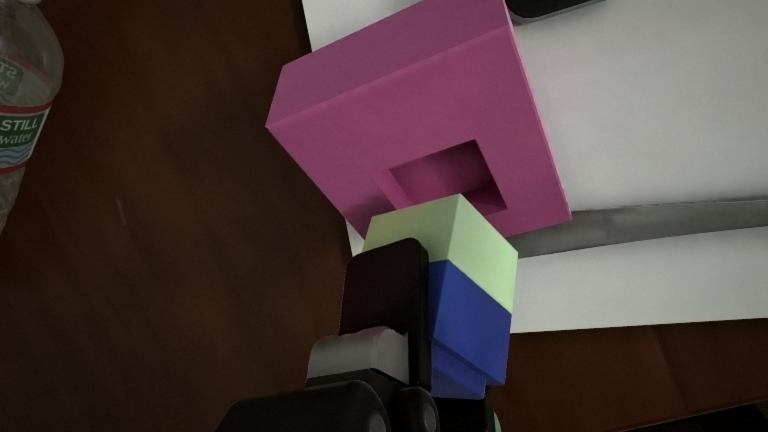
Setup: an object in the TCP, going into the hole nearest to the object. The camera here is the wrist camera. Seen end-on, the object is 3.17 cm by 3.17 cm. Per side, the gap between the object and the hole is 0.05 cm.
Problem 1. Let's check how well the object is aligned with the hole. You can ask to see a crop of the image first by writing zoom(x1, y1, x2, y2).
zoom(310, 80, 570, 340)
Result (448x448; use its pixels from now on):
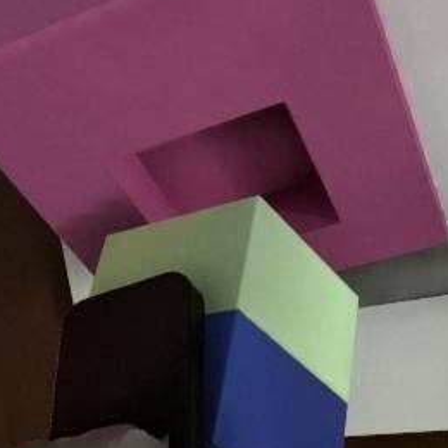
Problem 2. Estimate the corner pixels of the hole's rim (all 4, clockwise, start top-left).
[104, 162], [284, 101], [341, 222], [180, 267]
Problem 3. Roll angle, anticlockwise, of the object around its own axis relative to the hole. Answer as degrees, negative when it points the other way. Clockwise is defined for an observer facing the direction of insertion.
+12
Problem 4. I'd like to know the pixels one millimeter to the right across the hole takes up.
5.6
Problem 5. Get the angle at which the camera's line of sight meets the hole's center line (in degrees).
47
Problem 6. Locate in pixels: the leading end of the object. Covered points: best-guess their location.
[231, 265]
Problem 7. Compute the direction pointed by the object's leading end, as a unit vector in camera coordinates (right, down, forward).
[0.23, -0.83, 0.51]
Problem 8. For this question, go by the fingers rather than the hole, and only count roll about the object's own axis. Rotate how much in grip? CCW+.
-9°
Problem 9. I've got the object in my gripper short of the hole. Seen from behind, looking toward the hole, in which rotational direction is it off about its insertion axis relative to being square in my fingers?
Counter-clockwise
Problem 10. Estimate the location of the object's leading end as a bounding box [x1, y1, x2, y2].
[105, 193, 359, 320]
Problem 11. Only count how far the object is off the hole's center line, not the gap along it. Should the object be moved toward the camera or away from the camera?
toward the camera
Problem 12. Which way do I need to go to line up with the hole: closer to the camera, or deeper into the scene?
Closer to the camera.
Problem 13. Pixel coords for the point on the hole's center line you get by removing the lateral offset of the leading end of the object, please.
[230, 254]
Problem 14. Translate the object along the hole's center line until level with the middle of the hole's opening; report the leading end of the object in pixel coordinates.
[227, 204]
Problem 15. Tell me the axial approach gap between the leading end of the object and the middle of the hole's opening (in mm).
14.1
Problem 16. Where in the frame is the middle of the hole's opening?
[226, 193]
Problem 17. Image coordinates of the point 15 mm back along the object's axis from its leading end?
[216, 343]
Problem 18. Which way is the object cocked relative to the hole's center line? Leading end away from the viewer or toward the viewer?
Toward
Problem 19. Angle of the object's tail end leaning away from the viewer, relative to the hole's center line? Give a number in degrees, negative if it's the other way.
+6
